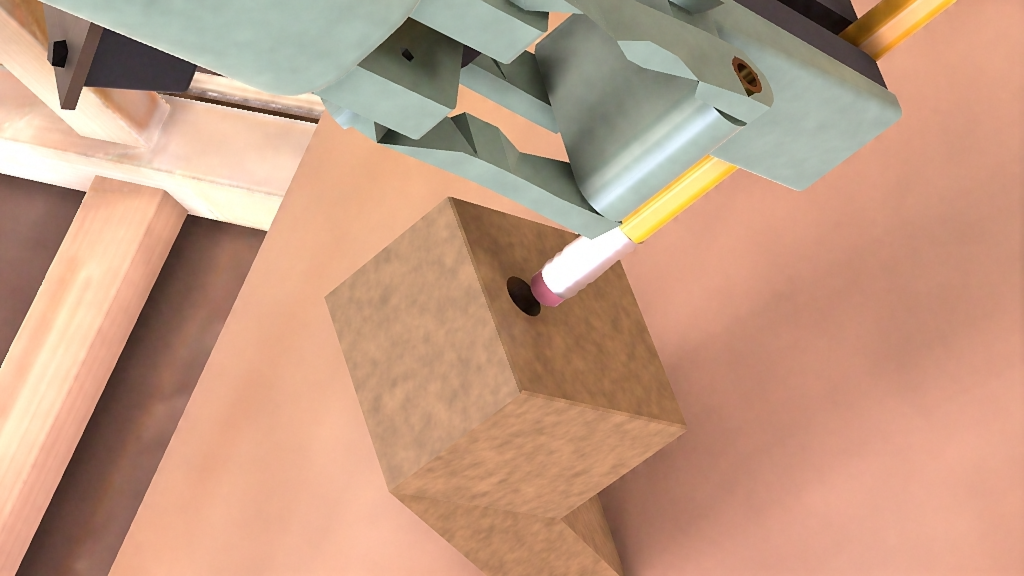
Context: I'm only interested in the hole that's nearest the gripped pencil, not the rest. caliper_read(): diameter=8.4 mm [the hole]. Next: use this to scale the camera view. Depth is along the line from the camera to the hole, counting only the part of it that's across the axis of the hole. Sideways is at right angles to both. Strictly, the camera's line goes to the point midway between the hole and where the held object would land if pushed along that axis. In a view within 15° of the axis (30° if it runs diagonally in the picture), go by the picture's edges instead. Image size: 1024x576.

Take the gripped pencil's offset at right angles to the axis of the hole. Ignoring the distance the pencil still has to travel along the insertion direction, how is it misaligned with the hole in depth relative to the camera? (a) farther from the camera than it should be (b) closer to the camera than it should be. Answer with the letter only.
a
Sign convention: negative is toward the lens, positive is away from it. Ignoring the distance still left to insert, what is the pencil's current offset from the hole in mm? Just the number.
1
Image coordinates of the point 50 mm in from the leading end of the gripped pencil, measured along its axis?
(749, 132)
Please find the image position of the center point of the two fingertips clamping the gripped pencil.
(810, 76)
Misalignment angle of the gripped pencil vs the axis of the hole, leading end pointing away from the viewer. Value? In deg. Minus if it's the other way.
0
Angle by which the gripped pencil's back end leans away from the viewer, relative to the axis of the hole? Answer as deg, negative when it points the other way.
0
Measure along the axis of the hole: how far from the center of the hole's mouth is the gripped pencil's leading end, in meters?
0.003 m
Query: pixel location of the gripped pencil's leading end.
(540, 294)
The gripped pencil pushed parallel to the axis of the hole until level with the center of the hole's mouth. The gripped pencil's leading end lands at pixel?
(530, 301)
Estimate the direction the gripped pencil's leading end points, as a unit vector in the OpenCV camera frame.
[-0.69, 0.54, 0.48]
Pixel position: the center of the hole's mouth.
(523, 296)
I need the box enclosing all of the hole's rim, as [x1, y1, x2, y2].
[506, 276, 540, 316]
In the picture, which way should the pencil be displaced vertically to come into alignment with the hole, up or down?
Up
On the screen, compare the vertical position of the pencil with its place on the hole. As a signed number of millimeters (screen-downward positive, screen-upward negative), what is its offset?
+1 mm
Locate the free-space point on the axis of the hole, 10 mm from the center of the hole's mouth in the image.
(563, 265)
